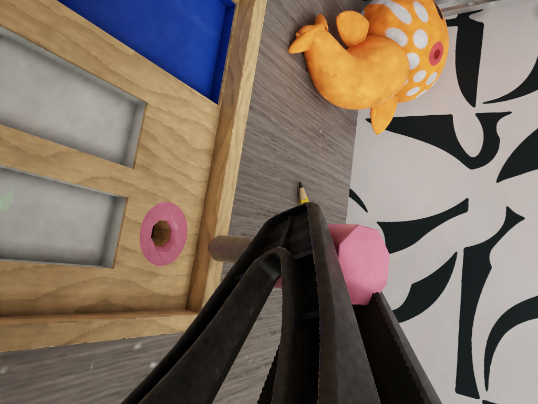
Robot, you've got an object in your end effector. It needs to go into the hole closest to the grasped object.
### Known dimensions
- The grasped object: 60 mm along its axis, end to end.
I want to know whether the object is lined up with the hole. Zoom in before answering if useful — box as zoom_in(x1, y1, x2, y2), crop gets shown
zoom_in(110, 170, 270, 330)
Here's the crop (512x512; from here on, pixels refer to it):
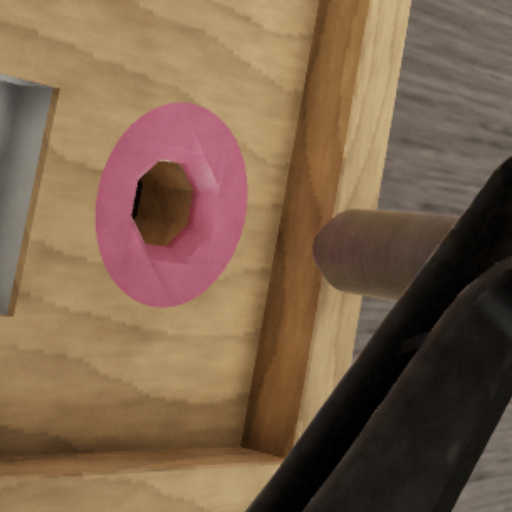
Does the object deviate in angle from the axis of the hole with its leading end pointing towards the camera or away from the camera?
away
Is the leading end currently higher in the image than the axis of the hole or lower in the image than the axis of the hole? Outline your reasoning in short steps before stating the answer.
Leading end at (334, 248), hole at (176, 204)
Gap along the axis ≈ 22.9 mm
Pushed straight in, it lands at (167, 223)
Its miss has a component of 19.6 px down in the image
Scale that way ≈ 9.44 px/mm
Offset = 19.6 / 9.44 = 2.1 mm
Answer: lower
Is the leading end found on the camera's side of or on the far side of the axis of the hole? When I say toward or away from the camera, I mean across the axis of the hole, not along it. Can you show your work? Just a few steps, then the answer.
Leading end at (334, 248), hole at (176, 204)
Gap along the axis ≈ 22.9 mm
Pushed straight in, it lands at (167, 223)
Its miss has a component of 5.5 px towards the camera
Scale that way ≈ 6.84 px/mm
Offset = 5.5 / 6.84 = 0.8 mm
Answer: camera's side
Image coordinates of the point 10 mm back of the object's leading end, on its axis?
(387, 254)
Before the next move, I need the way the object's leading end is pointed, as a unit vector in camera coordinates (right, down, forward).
[-0.59, 0.03, 0.81]
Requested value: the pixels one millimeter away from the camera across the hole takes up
6.8
